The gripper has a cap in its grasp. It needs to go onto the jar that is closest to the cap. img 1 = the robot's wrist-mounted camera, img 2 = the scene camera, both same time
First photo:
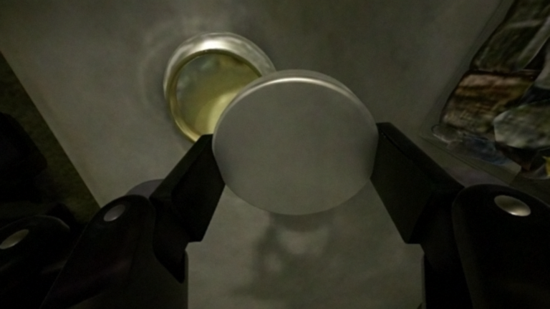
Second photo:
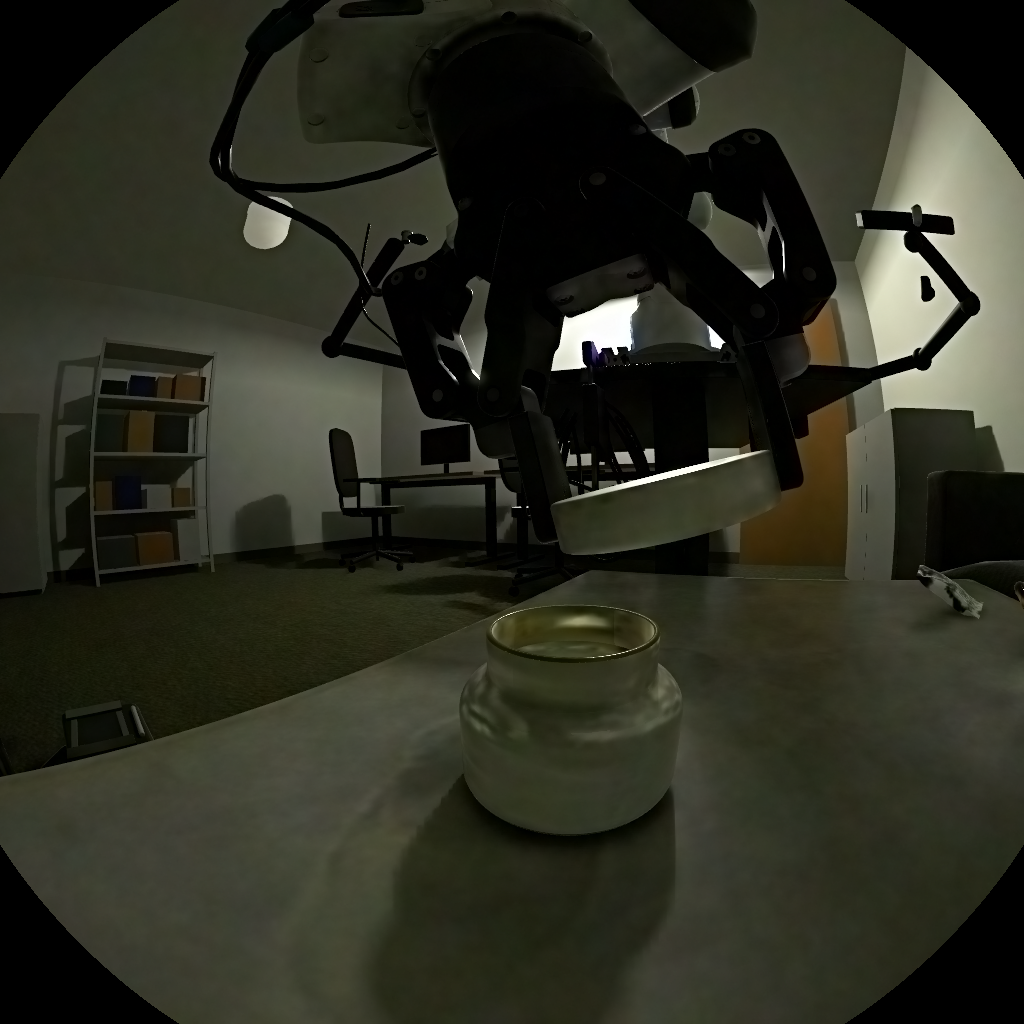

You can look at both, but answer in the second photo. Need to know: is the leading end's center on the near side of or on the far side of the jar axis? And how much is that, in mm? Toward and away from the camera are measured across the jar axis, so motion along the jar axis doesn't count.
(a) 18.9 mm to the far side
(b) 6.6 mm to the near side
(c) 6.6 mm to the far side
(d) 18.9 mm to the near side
d
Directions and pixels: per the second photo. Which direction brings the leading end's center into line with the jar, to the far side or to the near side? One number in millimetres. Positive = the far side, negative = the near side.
18.9
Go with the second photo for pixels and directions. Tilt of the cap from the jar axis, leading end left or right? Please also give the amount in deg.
Right, 13°
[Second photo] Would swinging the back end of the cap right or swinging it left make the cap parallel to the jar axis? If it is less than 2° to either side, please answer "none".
Right
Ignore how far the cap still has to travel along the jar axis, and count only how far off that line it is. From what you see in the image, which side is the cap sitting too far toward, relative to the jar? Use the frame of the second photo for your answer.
The right
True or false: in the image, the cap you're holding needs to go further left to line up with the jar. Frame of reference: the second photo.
True
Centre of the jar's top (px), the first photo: [221, 108]
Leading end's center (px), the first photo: [292, 146]
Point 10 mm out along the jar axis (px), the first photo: [219, 113]
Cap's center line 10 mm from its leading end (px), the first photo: [292, 159]
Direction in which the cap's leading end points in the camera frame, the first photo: [0.08, -0.56, 0.82]
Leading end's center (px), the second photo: [671, 521]
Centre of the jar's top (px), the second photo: [573, 626]
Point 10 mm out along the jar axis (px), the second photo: [573, 598]
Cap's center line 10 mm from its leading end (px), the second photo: [662, 486]
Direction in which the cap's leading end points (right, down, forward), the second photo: [0.25, 0.97, 0.02]
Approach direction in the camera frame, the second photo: [0.02, 1.00, 0.04]
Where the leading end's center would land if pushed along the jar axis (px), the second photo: [665, 647]
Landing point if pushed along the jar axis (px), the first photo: [279, 120]
